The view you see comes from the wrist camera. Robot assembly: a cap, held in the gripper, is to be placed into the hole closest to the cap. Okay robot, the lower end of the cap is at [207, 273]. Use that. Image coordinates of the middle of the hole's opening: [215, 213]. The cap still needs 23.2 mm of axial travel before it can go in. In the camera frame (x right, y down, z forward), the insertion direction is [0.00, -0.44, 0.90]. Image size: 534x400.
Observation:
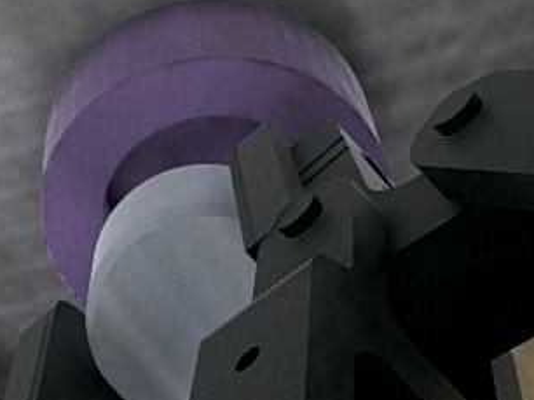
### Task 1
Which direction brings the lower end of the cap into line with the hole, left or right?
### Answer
right
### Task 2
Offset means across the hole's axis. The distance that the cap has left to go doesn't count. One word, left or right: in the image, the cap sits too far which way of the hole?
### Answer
left
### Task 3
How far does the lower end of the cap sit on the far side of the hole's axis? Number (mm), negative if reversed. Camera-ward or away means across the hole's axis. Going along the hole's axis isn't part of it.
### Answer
-6.2
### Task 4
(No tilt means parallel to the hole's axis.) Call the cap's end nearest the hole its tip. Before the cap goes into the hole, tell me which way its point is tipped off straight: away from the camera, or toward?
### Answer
Away
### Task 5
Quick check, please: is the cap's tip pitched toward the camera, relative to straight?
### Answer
No
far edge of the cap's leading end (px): [217, 379]
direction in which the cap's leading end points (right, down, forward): [0.04, -0.20, 0.98]
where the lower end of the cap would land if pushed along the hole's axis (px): [198, 181]
